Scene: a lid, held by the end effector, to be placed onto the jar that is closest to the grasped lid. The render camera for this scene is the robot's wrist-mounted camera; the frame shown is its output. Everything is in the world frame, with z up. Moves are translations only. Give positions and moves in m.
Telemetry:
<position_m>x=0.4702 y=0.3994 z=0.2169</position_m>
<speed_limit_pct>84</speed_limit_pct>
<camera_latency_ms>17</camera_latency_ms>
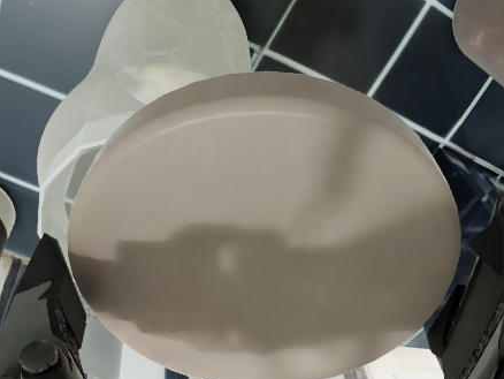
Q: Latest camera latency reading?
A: 17 ms

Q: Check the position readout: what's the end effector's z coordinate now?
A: 0.2169

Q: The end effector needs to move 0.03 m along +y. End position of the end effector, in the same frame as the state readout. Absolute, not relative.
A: x=0.4702 y=0.4294 z=0.2169

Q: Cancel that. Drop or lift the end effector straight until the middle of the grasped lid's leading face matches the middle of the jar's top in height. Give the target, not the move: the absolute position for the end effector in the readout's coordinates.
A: x=0.4702 y=0.3994 z=0.2046
